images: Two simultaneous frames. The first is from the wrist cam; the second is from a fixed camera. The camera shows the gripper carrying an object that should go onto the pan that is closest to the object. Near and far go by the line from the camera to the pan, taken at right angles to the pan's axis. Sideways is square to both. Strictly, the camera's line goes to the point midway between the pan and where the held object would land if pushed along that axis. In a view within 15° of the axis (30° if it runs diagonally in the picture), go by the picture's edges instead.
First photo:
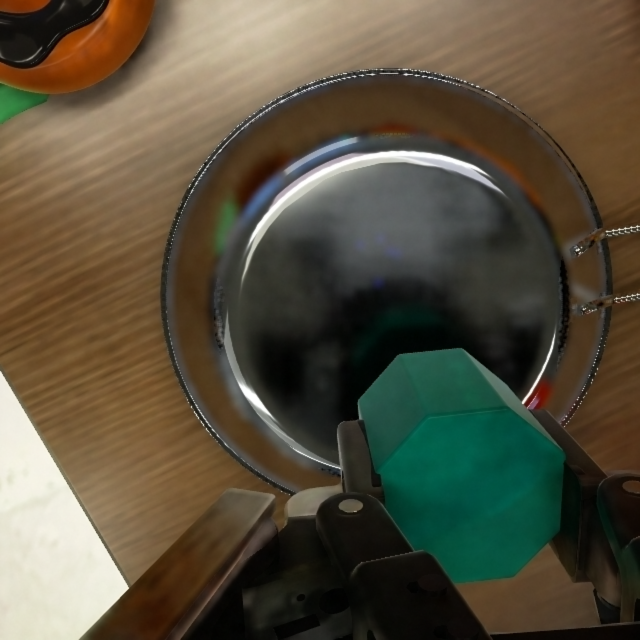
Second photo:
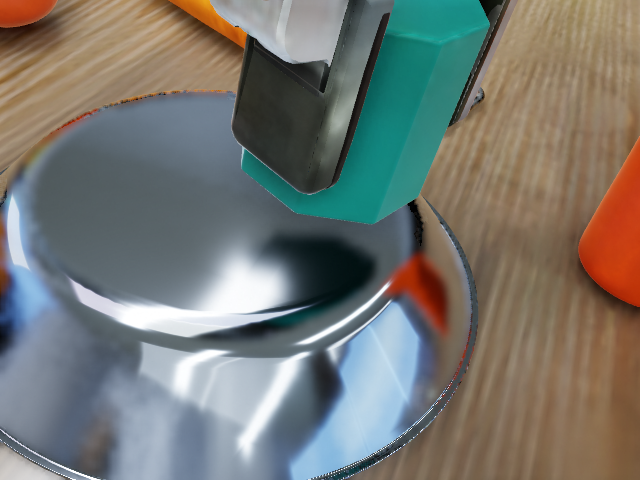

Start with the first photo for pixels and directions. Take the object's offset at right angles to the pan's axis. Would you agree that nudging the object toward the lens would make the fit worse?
No
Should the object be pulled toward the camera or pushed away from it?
pulled
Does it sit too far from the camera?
Yes.
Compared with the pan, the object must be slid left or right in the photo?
Left
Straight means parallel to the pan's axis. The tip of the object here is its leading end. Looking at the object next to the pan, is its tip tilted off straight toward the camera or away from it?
Its tip is tilted off toward the camera.
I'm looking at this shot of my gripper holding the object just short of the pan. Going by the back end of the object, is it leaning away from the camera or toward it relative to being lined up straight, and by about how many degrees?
Away from the camera, 5°
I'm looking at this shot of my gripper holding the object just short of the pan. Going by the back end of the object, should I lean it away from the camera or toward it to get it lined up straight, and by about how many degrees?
Toward the camera, 5°
